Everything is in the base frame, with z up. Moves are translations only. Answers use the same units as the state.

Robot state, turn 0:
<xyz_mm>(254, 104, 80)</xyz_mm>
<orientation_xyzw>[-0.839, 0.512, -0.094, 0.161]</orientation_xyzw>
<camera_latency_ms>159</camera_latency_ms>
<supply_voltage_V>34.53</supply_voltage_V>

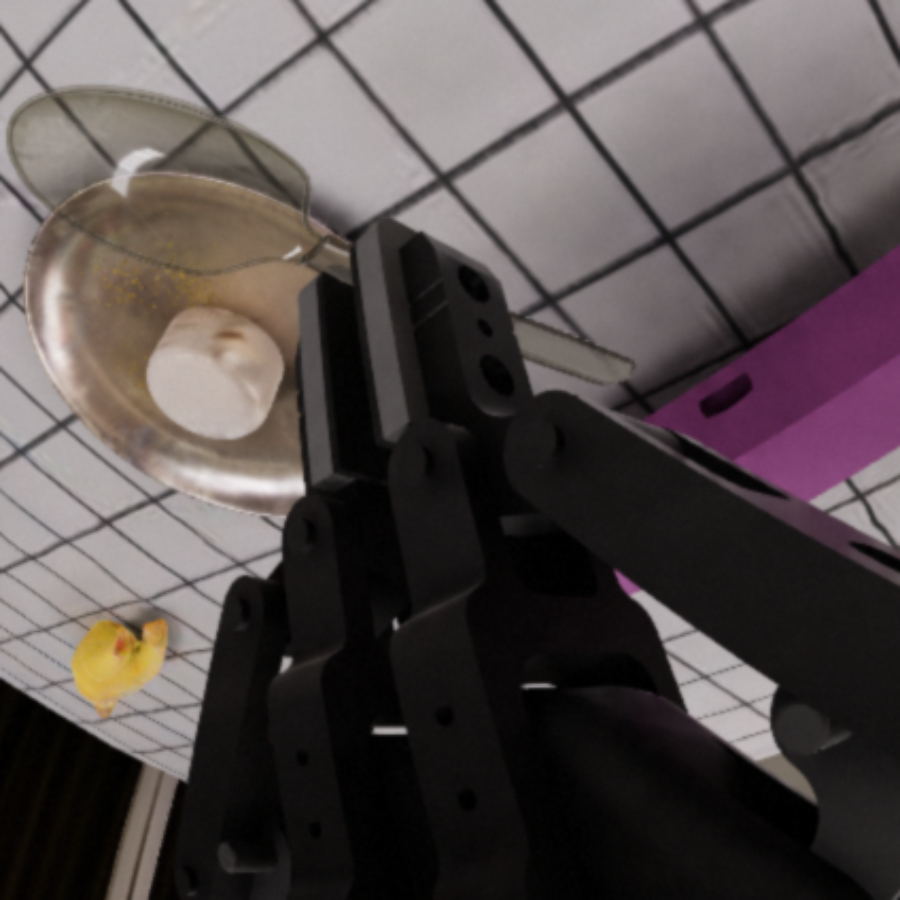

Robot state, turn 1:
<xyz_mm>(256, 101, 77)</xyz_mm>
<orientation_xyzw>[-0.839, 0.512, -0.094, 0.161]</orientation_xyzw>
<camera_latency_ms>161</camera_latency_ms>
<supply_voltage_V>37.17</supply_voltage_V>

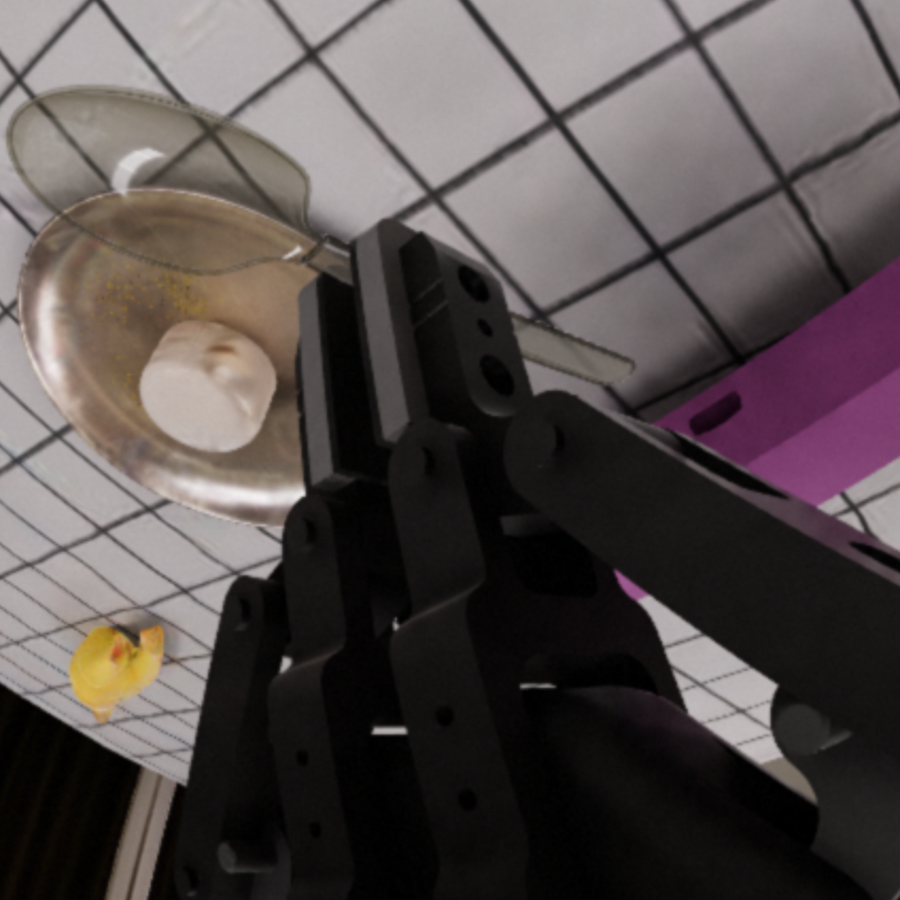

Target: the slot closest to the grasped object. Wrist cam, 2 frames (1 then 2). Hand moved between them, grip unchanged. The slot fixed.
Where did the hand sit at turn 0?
(254, 104, 80)
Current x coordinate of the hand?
256 mm
